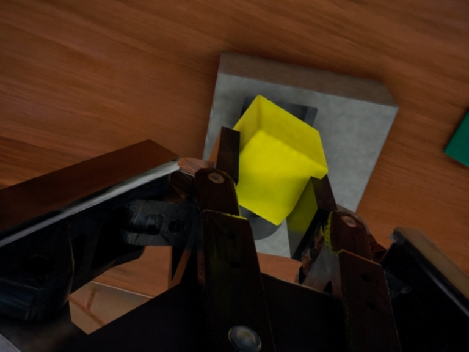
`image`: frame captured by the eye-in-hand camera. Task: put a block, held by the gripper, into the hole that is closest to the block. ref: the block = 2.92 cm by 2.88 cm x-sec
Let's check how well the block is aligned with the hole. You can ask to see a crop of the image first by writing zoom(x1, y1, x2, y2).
zoom(180, 30, 360, 210)
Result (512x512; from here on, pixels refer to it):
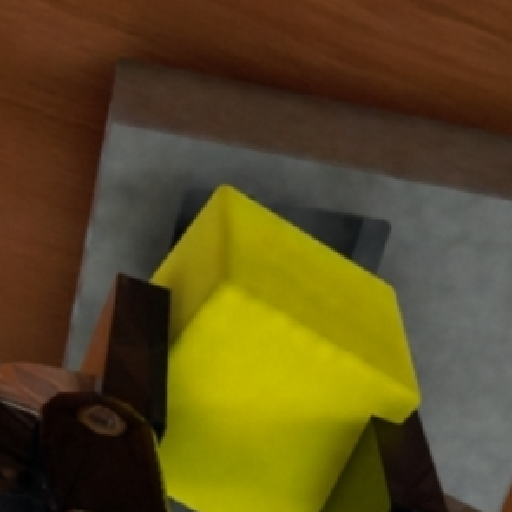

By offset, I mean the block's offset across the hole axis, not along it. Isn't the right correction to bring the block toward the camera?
No

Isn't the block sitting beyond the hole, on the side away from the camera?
No

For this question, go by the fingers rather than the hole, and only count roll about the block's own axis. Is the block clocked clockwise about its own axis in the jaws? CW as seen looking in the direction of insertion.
Yes

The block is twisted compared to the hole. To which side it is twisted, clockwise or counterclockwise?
Clockwise

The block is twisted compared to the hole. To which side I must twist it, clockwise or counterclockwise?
Counterclockwise

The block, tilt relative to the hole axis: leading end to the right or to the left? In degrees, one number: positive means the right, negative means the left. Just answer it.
1

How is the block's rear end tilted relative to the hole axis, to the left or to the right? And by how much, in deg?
1° left

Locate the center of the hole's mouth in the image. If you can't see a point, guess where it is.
(264, 297)

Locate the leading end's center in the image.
(249, 312)

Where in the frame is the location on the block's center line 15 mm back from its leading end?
(251, 366)

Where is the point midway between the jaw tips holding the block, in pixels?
(233, 384)

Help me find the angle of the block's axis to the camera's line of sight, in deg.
28

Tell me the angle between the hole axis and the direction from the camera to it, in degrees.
27

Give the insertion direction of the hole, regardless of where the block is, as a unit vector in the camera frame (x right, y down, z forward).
[0.02, -0.53, 0.85]

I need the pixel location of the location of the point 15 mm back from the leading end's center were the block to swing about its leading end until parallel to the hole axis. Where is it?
(253, 366)

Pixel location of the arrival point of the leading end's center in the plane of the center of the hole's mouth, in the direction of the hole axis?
(247, 283)

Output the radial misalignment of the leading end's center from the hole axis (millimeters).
3.3
